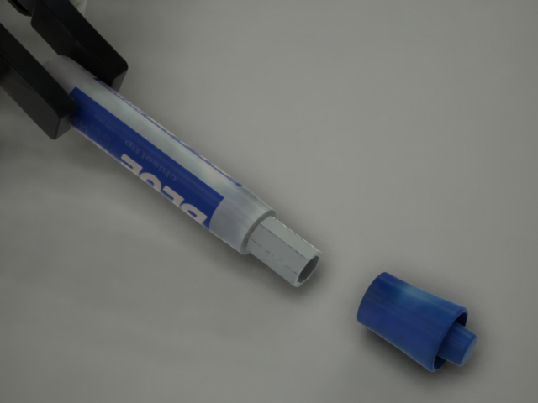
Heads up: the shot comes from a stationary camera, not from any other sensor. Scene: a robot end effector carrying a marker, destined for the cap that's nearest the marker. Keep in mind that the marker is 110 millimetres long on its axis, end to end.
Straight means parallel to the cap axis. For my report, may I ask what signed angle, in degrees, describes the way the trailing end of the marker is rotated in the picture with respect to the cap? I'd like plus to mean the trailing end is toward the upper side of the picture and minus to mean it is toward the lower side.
+7.3°
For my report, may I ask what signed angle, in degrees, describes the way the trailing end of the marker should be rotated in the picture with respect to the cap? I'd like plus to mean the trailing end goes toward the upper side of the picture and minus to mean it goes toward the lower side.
-7.3°
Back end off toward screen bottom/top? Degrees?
Toward screen top, 7.3°
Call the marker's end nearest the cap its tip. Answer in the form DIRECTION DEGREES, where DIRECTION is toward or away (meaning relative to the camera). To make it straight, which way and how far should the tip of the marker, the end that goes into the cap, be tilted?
toward 7.6
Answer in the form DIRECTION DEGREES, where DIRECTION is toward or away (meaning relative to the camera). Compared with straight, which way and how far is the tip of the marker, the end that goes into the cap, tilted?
away 7.6
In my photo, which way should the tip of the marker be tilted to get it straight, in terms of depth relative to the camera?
Toward the camera
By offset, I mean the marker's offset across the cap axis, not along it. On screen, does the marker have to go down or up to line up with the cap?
Up
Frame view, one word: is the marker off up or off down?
down
